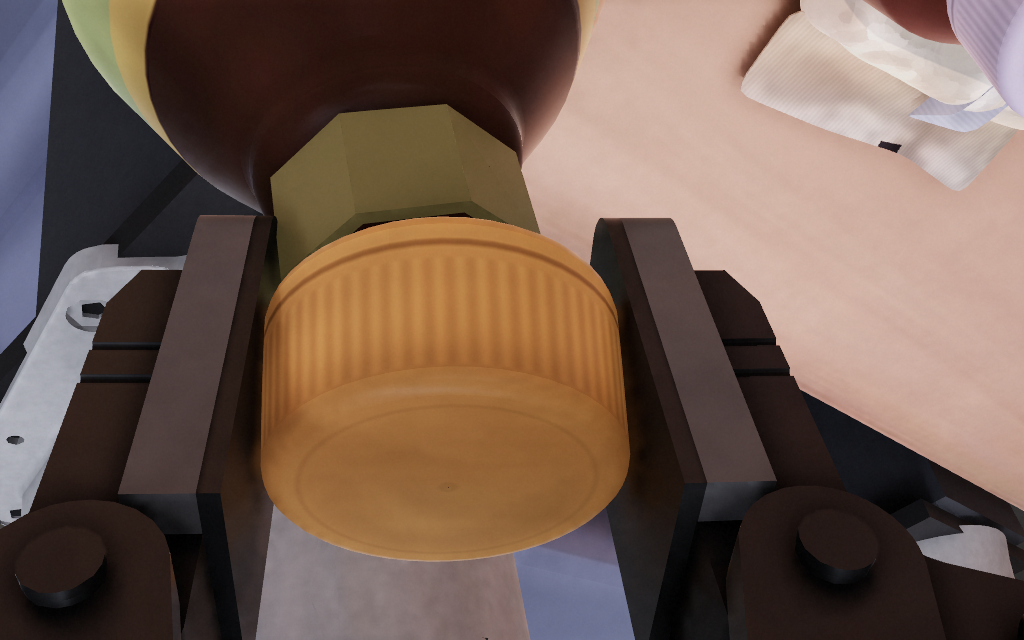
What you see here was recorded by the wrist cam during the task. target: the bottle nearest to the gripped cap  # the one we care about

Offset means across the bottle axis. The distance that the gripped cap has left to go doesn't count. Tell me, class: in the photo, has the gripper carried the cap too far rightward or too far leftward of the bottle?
It has carried it too far rightward.
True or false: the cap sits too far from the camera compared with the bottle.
False
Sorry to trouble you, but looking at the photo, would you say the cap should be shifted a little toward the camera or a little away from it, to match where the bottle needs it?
away
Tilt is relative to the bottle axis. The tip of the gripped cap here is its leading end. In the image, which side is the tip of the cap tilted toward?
Right
